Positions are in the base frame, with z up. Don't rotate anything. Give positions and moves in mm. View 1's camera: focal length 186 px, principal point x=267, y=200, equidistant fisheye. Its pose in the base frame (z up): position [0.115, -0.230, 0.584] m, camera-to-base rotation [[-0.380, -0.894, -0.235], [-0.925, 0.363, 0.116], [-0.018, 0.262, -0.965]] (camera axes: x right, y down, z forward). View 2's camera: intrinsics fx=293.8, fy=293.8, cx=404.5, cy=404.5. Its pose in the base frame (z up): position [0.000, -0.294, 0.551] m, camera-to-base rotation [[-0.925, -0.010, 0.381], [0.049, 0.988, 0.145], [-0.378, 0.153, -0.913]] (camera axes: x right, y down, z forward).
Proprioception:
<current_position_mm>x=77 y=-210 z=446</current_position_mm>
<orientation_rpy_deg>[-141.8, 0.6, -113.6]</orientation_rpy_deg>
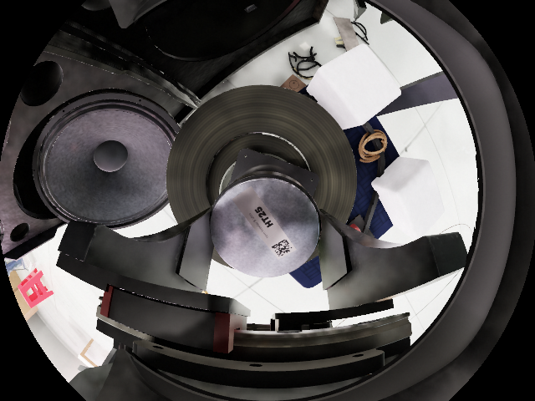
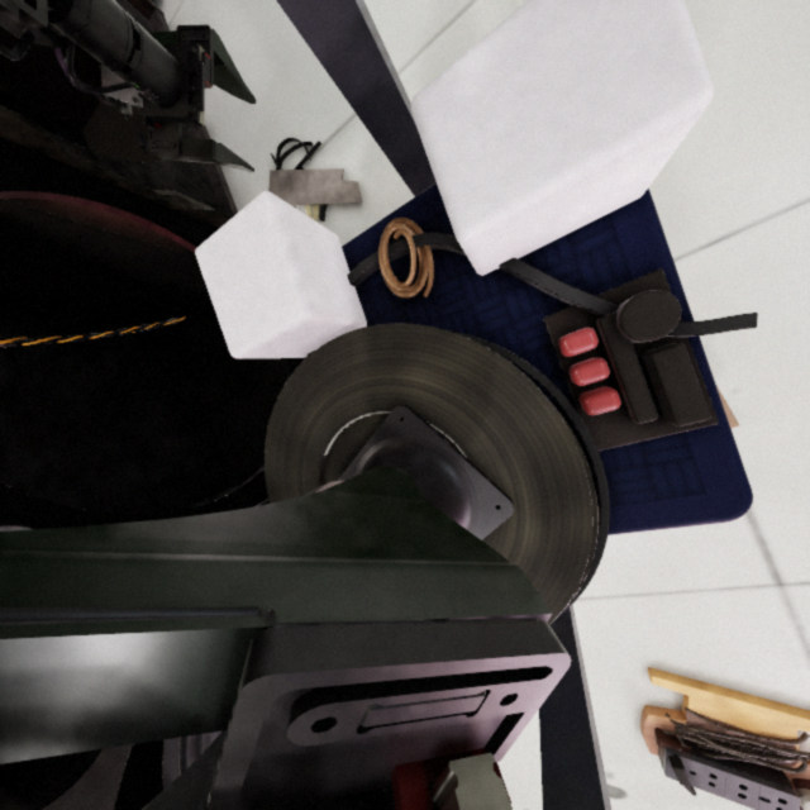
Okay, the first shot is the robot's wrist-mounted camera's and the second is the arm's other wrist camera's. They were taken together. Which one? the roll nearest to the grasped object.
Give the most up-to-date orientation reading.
[-141.8, 0.6, -113.6]
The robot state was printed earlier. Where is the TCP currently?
x=77 y=-210 z=446
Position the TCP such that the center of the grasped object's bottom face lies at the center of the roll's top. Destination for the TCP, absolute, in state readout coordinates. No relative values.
x=92 y=-205 z=445
